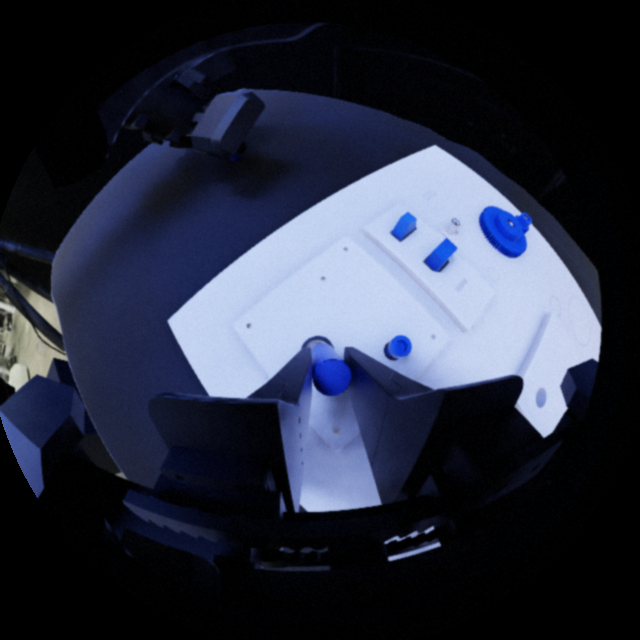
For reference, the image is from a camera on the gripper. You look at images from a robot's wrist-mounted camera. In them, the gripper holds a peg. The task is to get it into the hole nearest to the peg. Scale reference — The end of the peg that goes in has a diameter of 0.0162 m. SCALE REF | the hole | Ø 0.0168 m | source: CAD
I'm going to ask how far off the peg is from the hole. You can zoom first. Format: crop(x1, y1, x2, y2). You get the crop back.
crop(270, 290, 370, 390)
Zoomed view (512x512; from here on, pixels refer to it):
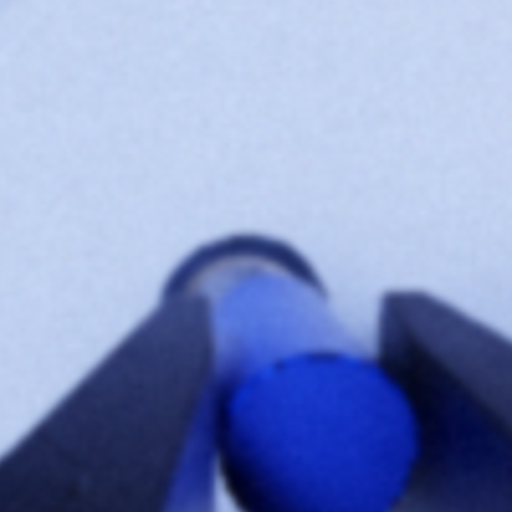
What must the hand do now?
Tilt the peg's top 6° left and 18° up in the image, pivoting on its bottom. Move the peg 4 mm left and 3 mm up in the image. Then guide it straight in.
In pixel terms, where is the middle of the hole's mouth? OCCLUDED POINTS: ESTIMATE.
(243, 322)
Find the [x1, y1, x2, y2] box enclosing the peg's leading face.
[204, 272, 337, 403]
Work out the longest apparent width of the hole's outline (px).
137 px
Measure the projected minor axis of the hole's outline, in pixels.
134 px
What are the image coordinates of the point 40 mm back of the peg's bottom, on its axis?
(305, 420)
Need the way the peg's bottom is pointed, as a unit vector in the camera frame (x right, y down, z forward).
[-0.06, -0.02, 1.00]
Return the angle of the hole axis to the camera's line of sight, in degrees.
9°
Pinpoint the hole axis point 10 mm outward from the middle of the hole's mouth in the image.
(238, 309)
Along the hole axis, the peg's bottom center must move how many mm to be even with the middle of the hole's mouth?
Unclear from nearly end-on: roughly 0 to 14 mm. A look from the side would settle it.
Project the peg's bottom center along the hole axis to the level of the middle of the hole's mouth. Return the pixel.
(272, 342)
